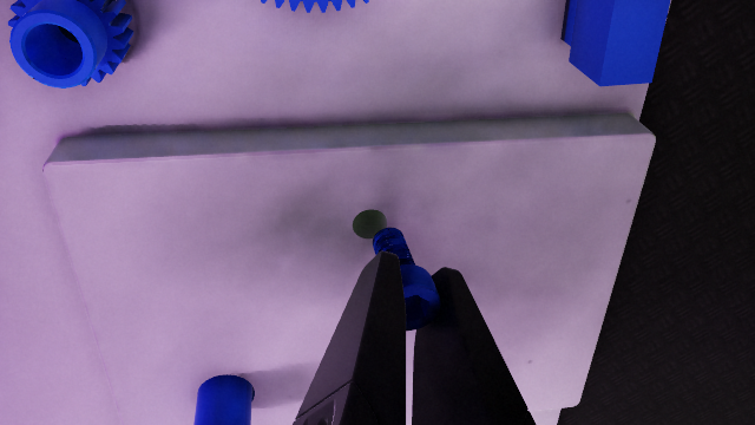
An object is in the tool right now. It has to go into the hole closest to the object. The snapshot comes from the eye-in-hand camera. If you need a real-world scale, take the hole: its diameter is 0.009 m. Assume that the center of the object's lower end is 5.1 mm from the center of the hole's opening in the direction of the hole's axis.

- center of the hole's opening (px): (370, 224)
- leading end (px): (387, 239)
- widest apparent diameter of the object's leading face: 32 px
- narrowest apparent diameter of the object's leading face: 26 px
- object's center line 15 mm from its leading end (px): (398, 274)
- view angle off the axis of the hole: 34.8°
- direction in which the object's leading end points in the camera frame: [-0.16, -0.50, 0.85]
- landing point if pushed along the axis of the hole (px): (384, 228)

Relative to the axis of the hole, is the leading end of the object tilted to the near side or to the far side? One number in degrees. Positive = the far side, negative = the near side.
2.1

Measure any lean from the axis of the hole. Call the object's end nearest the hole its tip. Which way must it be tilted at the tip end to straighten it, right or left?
right

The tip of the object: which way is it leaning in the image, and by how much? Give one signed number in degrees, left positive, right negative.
1.6°

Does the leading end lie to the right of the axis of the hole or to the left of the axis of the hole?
right

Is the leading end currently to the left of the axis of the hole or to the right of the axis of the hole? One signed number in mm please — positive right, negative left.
3.5

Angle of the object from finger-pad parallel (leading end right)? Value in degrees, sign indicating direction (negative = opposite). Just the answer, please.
3.0

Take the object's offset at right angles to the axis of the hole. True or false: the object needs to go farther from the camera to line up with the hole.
False

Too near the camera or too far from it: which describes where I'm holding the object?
Too far from it.
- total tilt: 2.7°
